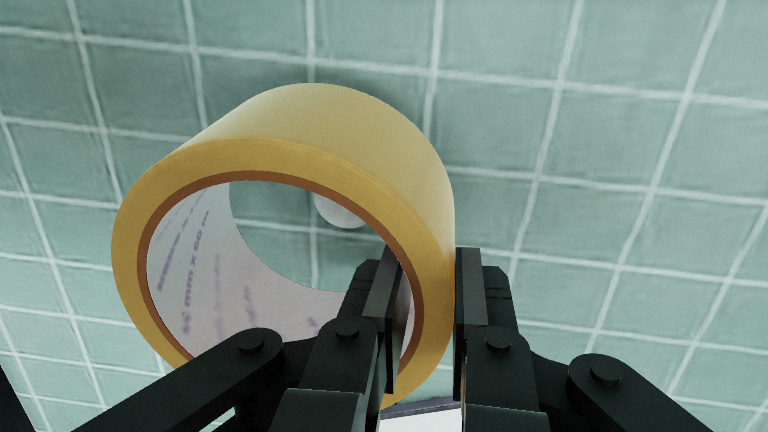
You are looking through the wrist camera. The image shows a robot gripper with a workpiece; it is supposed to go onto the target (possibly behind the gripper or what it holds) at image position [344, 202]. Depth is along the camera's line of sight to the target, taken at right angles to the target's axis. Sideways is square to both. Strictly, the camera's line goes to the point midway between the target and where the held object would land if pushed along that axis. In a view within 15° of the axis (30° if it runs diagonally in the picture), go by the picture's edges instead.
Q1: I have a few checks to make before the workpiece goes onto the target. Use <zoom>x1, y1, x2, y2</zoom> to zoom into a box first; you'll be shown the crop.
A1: <zoom>170, 0, 600, 430</zoom>
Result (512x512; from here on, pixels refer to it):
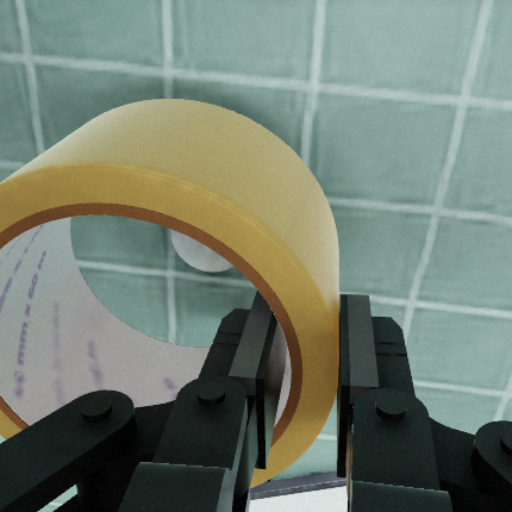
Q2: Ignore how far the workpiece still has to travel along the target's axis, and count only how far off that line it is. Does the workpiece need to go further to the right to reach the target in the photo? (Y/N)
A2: Y
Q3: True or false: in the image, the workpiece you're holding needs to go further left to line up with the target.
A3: False
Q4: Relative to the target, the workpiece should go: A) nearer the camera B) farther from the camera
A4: B
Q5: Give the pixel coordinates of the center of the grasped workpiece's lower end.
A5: (185, 251)
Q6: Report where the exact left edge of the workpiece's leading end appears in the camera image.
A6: (41, 188)
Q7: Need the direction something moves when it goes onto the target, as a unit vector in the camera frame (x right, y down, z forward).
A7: [0.12, -0.49, 0.86]
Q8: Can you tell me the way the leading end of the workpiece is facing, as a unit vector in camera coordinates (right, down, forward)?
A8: [0.13, -0.48, 0.87]
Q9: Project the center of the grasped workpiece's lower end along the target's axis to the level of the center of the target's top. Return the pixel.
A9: (202, 214)
